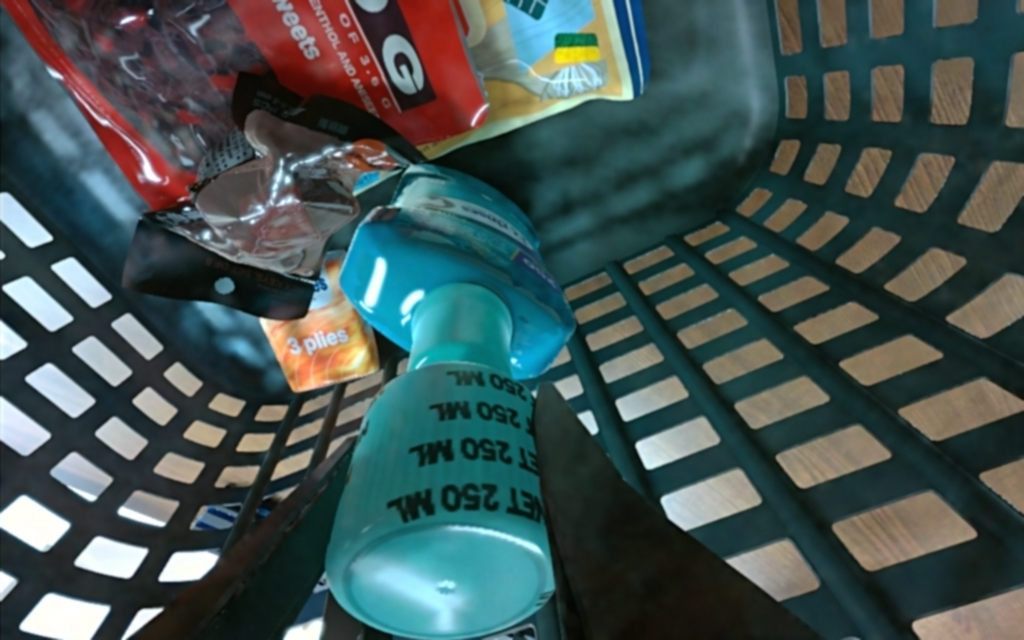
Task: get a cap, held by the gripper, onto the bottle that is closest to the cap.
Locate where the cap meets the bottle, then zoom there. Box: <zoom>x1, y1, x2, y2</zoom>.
<zoom>120, 200, 560, 640</zoom>
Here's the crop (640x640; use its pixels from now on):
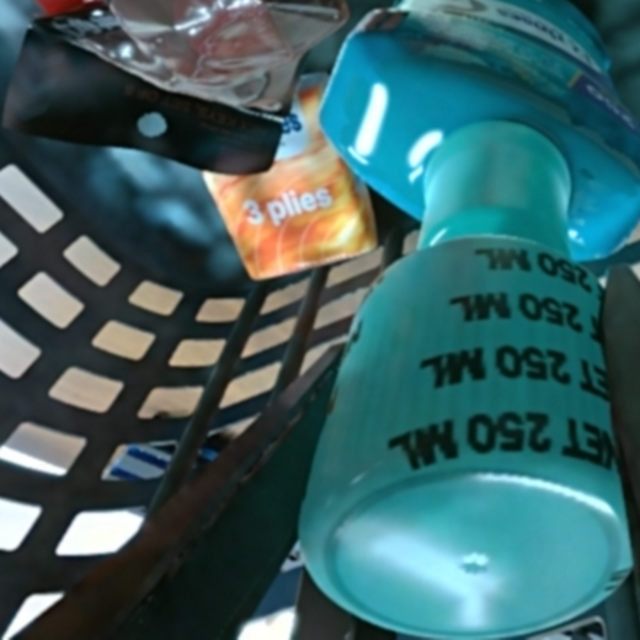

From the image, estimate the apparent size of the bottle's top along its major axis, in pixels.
160 px

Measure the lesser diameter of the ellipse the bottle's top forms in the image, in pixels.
129 px

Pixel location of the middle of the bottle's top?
(494, 280)

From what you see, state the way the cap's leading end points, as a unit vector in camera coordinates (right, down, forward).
[-0.06, -0.49, 0.87]

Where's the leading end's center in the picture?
(489, 335)

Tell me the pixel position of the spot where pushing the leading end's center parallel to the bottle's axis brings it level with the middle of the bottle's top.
(493, 265)

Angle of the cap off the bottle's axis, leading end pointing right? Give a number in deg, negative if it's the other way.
0.7

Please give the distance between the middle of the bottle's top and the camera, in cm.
9.7 cm

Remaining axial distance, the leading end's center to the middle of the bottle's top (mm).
15.1 mm

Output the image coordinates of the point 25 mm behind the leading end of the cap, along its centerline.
(477, 526)

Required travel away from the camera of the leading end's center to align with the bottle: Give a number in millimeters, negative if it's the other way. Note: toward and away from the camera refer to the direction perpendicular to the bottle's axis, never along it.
2.6

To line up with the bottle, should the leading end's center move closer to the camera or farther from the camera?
Farther

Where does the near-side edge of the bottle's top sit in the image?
(497, 211)

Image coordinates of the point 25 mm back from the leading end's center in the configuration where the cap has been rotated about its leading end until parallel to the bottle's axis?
(481, 520)

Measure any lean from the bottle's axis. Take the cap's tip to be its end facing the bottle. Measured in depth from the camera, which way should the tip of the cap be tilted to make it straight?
Away from the camera

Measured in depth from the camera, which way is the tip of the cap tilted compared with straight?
Toward the camera
